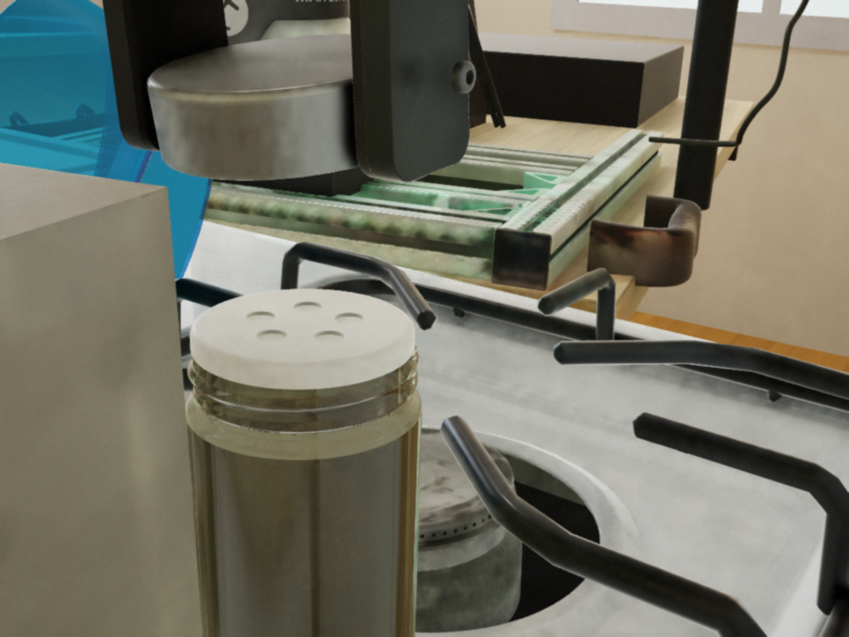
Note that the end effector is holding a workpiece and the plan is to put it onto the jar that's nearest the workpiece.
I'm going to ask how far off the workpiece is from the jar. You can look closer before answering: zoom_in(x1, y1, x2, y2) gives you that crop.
zoom_in(90, 60, 520, 490)
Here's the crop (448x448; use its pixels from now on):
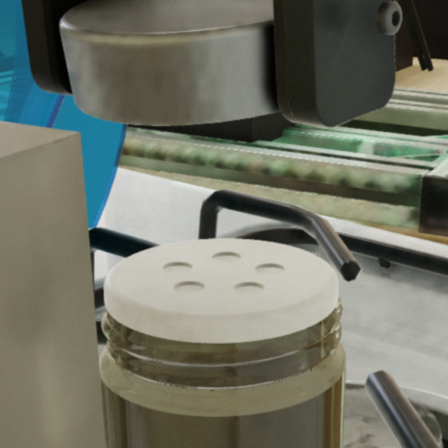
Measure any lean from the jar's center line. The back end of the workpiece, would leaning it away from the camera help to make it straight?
Yes
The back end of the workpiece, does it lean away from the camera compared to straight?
No
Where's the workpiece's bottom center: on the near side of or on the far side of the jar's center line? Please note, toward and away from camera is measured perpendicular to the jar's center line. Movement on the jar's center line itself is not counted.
far side
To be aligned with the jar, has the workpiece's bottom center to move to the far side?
no
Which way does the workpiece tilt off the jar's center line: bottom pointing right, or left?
right
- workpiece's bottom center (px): (215,82)
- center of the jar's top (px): (222,272)
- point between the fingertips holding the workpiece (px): (208,110)
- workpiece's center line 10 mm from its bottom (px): (206,20)
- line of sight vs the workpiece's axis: 75 degrees
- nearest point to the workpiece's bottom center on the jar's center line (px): (220,85)
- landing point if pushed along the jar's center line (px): (217,268)
